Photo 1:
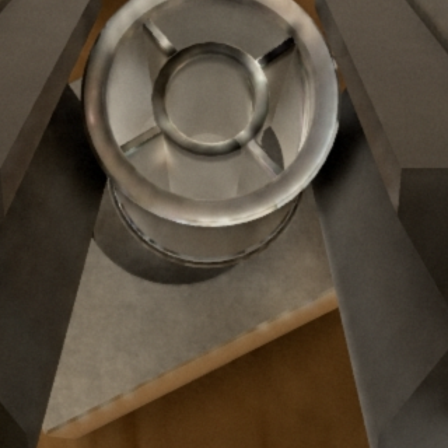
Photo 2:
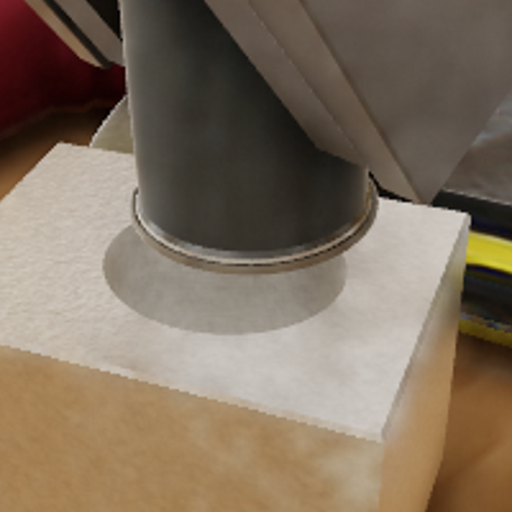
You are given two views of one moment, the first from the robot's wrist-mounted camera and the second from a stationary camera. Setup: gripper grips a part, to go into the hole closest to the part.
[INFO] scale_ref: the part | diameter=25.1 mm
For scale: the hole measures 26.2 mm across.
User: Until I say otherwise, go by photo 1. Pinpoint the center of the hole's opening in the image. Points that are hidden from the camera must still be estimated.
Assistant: [176, 188]
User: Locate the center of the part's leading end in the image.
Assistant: [206, 168]
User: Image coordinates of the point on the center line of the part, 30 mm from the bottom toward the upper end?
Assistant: [210, 105]
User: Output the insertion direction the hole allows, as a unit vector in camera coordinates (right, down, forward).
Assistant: [-0.01, 0.18, 0.98]
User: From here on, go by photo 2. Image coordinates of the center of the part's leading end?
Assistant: [251, 203]
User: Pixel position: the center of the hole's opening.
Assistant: [222, 263]
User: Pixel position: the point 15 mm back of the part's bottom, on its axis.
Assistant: [245, 75]
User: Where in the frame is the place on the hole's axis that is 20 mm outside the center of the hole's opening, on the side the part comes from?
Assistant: [224, 98]
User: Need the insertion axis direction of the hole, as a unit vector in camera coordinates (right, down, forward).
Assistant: [0.08, 0.88, 0.47]
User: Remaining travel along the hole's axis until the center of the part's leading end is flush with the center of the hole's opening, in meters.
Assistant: 0.0092 m
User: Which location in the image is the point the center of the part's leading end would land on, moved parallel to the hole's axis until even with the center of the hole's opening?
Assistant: [249, 277]
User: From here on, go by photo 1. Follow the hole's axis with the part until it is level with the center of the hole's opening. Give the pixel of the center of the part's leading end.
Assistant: [205, 187]
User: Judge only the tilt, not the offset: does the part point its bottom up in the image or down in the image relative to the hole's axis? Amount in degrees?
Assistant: up, 4.3 deg
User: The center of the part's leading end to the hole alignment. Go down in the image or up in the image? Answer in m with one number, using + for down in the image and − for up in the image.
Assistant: 0.0002
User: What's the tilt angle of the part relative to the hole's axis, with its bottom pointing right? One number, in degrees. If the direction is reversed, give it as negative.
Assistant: 0.3
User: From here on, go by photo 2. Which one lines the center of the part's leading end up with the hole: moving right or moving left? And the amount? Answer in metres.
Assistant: left, 0.0029 m
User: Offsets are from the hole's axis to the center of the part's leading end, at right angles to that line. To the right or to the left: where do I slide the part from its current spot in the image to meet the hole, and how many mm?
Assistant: To the left, 2.9 mm
